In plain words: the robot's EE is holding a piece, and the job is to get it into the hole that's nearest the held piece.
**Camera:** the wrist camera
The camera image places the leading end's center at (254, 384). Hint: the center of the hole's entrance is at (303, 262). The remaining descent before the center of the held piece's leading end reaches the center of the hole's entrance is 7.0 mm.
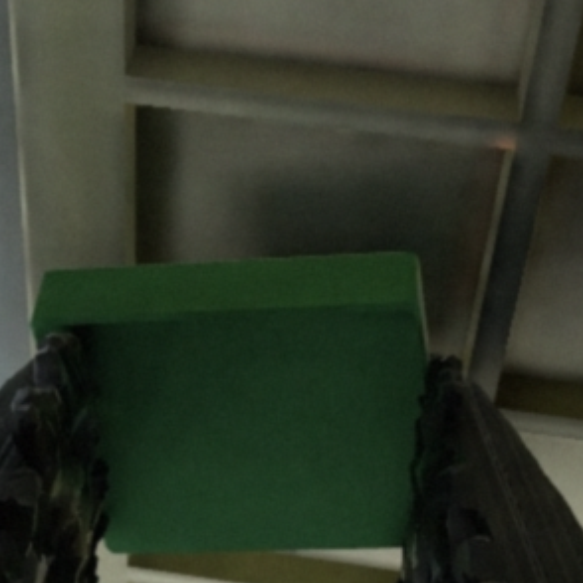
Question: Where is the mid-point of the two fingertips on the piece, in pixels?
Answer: (256, 421)
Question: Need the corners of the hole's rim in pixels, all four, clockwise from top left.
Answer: (121, 98), (516, 148), (464, 406), (124, 357)
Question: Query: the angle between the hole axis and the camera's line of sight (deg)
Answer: 47.8 deg
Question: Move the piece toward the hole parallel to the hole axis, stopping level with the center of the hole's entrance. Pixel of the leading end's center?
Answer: (267, 307)
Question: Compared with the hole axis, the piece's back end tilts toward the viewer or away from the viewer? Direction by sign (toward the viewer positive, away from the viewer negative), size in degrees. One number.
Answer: 0.7
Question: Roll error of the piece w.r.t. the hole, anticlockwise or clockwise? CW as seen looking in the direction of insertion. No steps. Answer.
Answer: Anticlockwise
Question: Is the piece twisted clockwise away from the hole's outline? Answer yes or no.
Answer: No
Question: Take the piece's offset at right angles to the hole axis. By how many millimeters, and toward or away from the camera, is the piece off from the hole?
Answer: 6 mm away from the camera.
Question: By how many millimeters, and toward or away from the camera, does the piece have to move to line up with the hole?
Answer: 6 mm toward the camera.
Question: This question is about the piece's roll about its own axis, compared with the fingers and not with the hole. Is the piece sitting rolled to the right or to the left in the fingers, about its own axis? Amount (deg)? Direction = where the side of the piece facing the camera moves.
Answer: Left, 11.0 deg
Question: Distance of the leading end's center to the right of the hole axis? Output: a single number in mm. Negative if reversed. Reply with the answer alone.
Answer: -2
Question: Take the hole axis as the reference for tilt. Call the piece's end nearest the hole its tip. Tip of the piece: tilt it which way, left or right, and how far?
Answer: 3.4° to the right
